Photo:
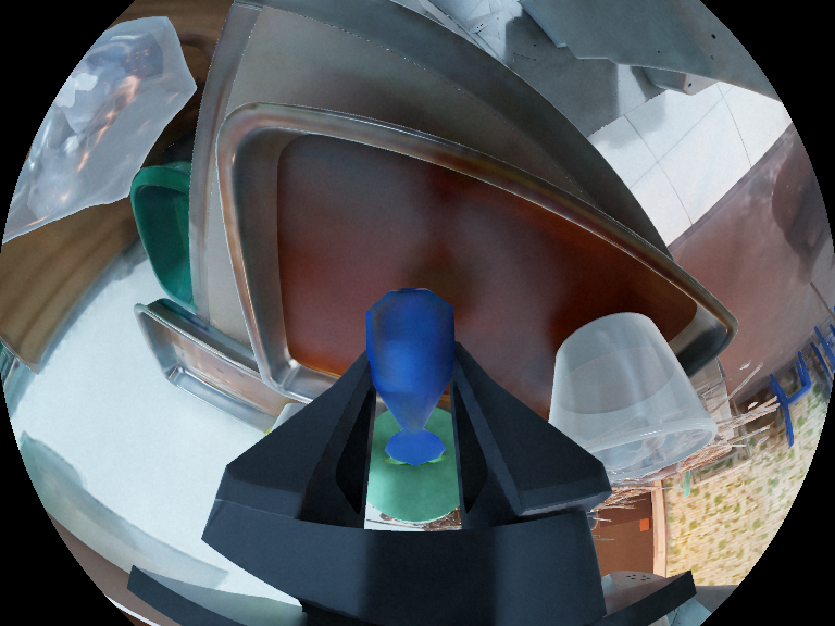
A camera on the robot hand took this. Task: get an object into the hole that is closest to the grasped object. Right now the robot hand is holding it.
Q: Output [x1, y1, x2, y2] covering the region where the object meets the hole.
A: [320, 340, 520, 540]
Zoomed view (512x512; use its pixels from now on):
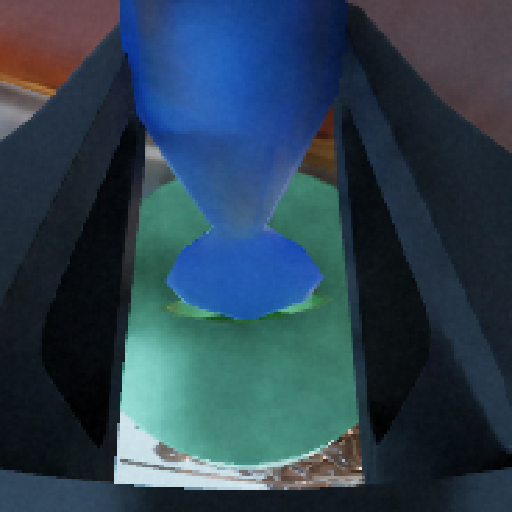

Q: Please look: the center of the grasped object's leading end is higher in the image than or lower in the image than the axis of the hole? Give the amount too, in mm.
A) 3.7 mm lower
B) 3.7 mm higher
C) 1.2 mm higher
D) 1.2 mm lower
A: A

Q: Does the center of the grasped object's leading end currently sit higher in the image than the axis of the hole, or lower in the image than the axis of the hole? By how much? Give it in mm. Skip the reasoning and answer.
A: Lower, 3.7 mm

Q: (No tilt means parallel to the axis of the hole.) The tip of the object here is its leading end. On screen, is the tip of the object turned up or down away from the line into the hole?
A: down

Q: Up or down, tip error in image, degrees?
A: Down 8.6°

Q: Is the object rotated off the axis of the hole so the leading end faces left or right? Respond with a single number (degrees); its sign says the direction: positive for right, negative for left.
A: -0.5

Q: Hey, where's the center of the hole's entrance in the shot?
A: (245, 306)

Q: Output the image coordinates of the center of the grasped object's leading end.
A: (246, 314)

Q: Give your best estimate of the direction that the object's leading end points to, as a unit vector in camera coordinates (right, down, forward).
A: [0.01, 0.79, 0.62]

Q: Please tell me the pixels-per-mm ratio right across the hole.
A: 4.1

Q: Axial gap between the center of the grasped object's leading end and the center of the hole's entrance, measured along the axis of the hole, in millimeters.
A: Can't tell exactly when looking along the axis: probably 2 to 22 mm. A look from the side would settle it.

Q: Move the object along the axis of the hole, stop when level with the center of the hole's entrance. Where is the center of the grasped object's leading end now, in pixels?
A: (247, 320)
